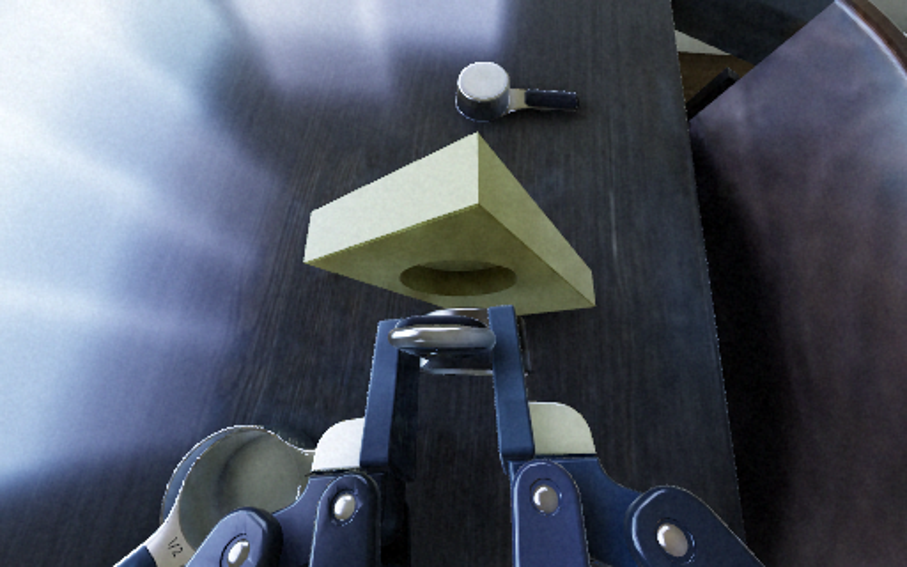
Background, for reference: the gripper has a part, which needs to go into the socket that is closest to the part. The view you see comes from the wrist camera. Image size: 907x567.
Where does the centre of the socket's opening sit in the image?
(458, 281)

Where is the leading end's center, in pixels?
(468, 319)

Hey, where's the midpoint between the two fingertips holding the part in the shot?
(450, 331)

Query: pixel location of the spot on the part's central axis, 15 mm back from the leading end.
(468, 347)

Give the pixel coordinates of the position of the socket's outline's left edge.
(400, 281)

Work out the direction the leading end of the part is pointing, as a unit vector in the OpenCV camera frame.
[0.02, -0.95, 0.31]

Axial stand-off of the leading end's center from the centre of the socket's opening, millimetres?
20.0 mm

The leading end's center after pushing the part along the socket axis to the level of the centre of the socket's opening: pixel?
(468, 283)

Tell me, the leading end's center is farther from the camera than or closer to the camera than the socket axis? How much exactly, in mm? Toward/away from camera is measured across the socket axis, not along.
Hard to tell from this view: probably between 1.0 mm closer and 12.0 mm farther. I'd look again from closer, or from another side.

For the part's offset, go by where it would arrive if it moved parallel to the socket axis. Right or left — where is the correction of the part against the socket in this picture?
Left

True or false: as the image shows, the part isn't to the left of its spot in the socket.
True

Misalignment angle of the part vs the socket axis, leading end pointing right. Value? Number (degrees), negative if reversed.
0

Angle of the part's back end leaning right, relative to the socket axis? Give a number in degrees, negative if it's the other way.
0
